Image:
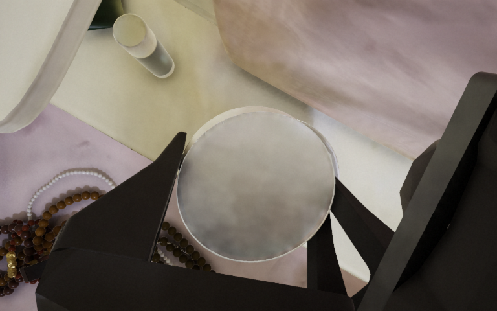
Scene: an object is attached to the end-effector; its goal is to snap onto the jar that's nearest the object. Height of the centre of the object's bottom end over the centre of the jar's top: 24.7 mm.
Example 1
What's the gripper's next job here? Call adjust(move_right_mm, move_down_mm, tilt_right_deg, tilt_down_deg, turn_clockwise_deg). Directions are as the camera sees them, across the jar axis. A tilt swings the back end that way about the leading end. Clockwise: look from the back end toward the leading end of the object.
adjust(17.0, 2.6, -6, -14, 0)
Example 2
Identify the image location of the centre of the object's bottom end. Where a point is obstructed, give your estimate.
(252,178)
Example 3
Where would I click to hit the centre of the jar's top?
(283,179)
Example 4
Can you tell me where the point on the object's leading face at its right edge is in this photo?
(322,175)
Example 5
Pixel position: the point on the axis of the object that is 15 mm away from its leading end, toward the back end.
(258,191)
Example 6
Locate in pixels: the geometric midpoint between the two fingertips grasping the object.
(252,160)
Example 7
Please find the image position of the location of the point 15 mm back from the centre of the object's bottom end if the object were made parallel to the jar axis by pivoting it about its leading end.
(254,182)
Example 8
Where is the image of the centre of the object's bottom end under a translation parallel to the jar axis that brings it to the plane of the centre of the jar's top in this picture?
(249,174)
